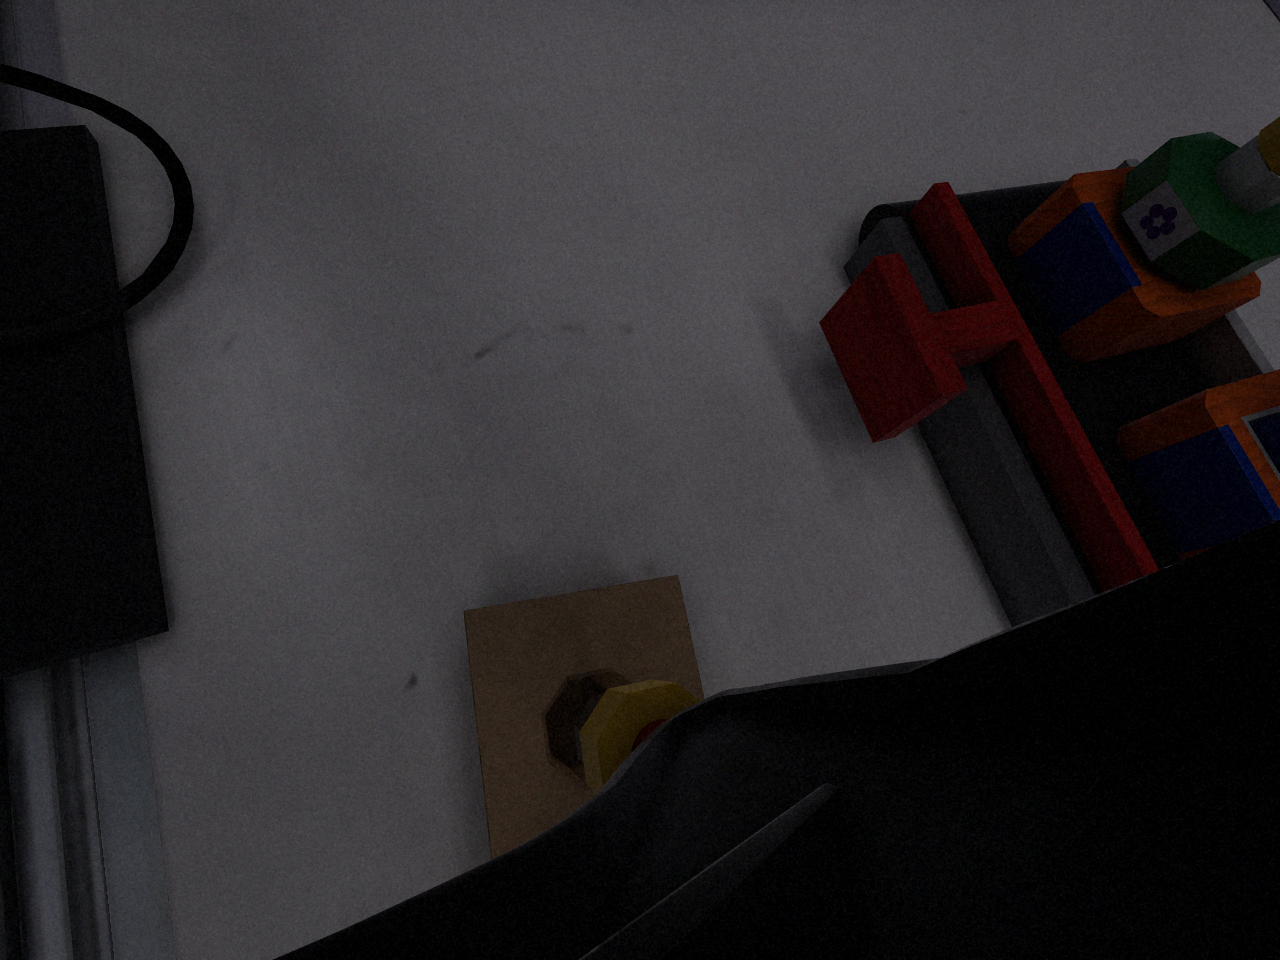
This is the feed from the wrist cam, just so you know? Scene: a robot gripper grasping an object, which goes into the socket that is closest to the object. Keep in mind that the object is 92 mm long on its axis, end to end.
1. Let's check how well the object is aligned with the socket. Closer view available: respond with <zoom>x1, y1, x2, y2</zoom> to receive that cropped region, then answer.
<zoom>480, 630, 710, 860</zoom>
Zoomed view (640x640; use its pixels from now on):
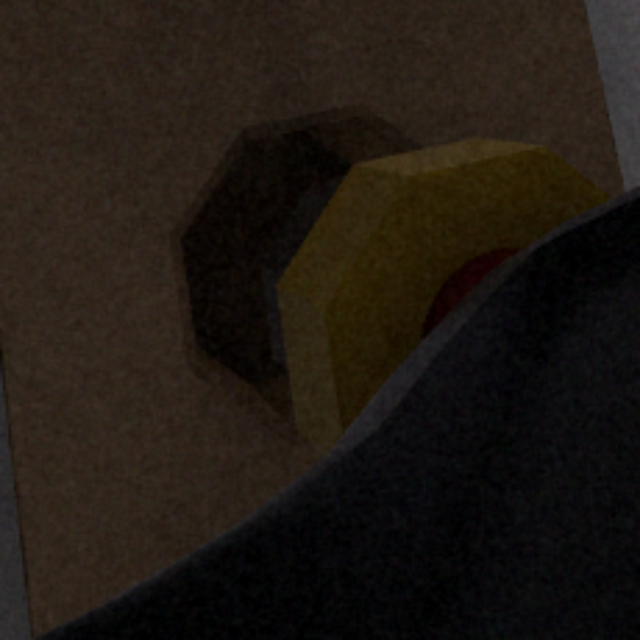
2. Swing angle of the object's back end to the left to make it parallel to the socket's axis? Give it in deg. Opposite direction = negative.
6
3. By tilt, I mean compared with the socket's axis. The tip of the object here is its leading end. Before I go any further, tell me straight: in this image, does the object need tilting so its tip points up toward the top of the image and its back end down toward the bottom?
No
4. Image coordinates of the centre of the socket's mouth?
(327, 268)
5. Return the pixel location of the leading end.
(371, 285)
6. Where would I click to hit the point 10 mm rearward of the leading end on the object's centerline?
(410, 303)
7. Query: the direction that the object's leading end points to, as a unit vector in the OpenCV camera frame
[-0.31, 0.25, 0.92]
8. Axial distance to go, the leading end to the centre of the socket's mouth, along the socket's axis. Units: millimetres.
Can't tell exactly from nearly end-on: probably 22 to 39 mm. A side view would settle it.
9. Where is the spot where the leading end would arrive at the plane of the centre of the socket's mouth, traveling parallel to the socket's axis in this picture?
(324, 270)
